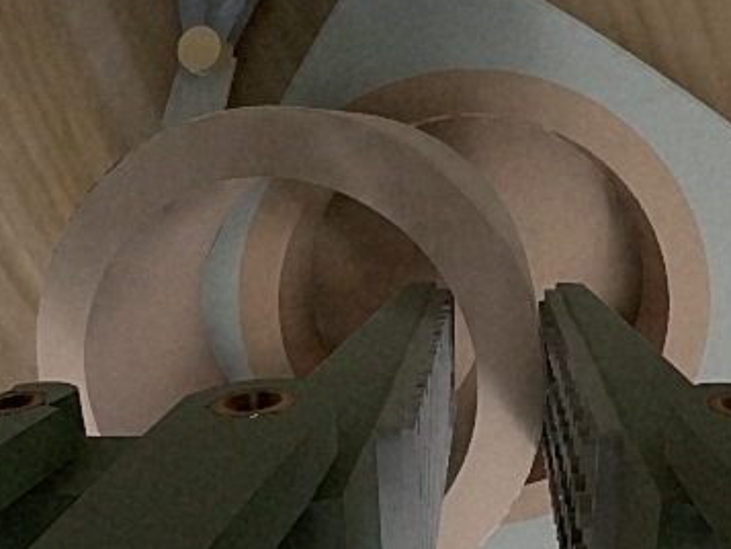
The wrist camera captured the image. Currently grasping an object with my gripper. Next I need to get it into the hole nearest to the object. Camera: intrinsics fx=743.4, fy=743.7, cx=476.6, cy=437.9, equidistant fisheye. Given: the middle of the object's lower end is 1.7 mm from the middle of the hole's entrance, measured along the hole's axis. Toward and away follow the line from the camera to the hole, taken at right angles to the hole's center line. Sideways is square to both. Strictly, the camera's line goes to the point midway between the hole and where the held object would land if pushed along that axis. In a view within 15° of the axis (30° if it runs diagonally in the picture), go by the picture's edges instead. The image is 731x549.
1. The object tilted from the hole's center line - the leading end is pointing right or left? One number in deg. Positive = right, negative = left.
1
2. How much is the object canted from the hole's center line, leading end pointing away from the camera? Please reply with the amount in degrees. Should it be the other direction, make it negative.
0
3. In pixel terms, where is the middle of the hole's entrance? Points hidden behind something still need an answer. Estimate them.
(472, 314)
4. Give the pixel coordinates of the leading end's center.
(338, 307)
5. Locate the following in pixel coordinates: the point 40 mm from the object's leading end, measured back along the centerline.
(285, 368)
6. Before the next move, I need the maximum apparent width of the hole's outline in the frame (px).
391 px
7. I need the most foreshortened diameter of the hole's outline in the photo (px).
376 px
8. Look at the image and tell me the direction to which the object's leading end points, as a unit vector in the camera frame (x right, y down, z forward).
[0.03, -0.40, 0.92]
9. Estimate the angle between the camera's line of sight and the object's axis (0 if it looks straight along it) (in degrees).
18°
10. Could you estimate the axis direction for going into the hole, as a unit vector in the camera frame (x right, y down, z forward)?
[0.02, -0.41, 0.91]
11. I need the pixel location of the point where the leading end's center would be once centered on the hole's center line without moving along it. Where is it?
(472, 316)
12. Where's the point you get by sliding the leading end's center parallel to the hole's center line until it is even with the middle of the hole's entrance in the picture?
(339, 305)
